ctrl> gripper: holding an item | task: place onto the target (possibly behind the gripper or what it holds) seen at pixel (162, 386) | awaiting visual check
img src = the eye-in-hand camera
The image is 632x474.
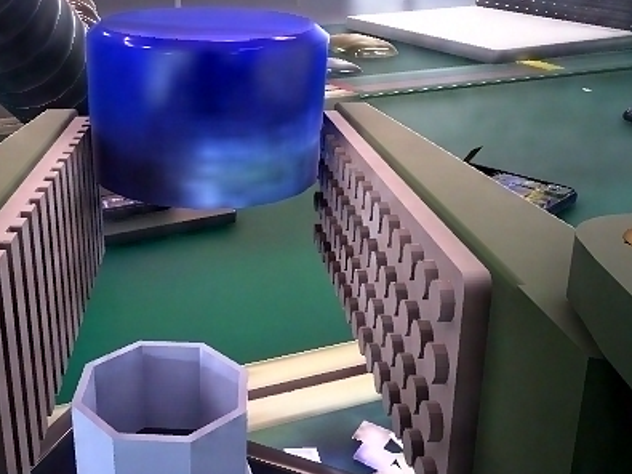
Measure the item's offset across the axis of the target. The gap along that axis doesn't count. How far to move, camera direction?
9.5 mm toward the camera.
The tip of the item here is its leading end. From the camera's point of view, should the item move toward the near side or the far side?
Toward the near side.
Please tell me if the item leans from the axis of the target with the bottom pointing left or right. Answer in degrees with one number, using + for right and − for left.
-1
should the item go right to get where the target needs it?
no
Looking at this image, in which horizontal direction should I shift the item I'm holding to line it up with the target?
To the left.
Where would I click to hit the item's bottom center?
x=204, y=167
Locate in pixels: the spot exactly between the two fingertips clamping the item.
x=207, y=185
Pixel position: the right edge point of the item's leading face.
x=317, y=167
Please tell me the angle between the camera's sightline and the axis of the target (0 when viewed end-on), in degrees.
56
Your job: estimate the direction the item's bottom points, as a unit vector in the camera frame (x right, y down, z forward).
[0.00, 0.91, 0.41]
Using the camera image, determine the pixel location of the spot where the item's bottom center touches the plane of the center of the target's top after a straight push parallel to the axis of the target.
x=205, y=353
